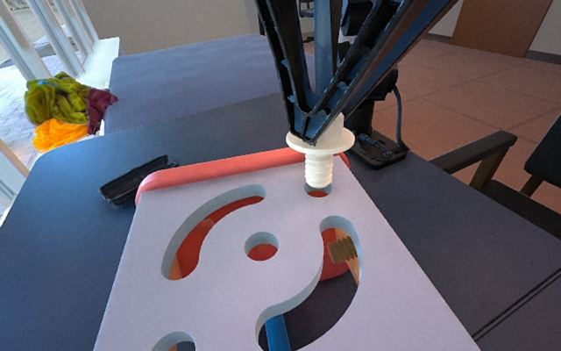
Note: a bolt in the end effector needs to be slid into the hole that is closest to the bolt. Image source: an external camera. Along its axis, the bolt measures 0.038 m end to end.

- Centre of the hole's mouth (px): x=317, y=187
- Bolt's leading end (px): x=318, y=183
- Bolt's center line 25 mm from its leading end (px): x=319, y=140
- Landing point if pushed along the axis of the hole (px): x=318, y=188
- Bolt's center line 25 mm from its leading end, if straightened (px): x=319, y=143
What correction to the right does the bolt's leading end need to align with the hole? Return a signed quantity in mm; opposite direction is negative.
0.0
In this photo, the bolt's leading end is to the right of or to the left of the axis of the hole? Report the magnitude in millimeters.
0.0 mm
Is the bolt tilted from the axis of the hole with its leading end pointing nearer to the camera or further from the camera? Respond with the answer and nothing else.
Nearer
